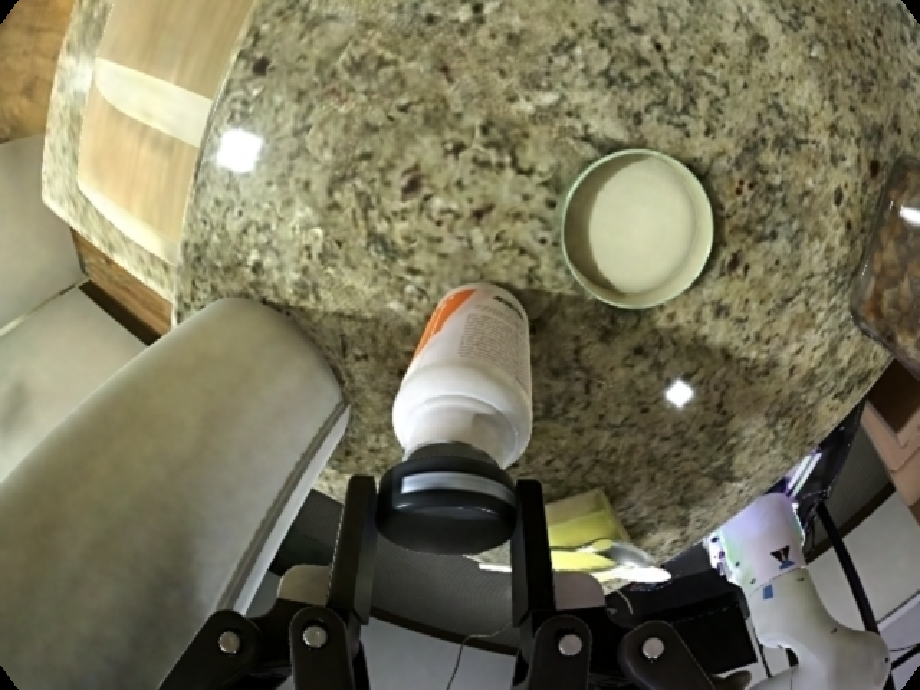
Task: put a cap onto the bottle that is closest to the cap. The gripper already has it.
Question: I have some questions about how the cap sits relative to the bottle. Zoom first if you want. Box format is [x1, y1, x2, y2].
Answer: [370, 400, 560, 590]
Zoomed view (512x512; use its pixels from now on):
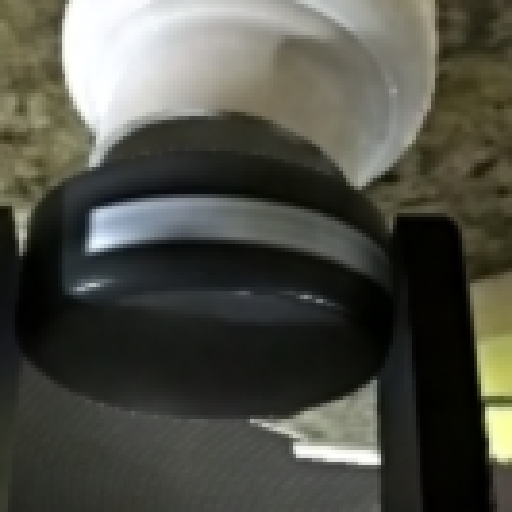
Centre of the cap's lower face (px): (208, 247)
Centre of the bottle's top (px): (218, 207)
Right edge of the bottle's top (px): (354, 231)
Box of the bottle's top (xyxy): [85, 108, 355, 287]
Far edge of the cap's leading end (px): (189, 321)
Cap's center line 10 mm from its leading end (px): (206, 328)
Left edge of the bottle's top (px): (84, 178)
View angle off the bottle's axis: 50°
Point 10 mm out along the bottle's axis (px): (205, 274)
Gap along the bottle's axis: 6.4 mm
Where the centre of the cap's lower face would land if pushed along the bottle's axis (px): (216, 205)
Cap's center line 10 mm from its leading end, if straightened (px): (193, 320)
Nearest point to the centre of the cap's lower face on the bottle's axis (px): (210, 249)

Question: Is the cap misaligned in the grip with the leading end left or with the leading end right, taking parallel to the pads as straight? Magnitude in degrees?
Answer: 0°

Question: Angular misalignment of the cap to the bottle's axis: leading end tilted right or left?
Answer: Left

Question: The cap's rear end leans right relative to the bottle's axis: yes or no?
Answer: Yes

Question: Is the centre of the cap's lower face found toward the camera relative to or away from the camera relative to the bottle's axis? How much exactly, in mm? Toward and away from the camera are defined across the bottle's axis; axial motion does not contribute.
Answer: Toward, 0.3 mm

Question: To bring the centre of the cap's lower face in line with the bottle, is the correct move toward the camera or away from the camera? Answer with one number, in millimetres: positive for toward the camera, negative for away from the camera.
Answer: -0.3

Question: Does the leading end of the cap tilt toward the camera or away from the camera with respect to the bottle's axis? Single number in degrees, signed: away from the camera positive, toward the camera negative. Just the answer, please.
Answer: -9

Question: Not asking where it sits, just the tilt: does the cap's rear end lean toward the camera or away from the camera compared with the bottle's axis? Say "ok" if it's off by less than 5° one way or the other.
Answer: Away
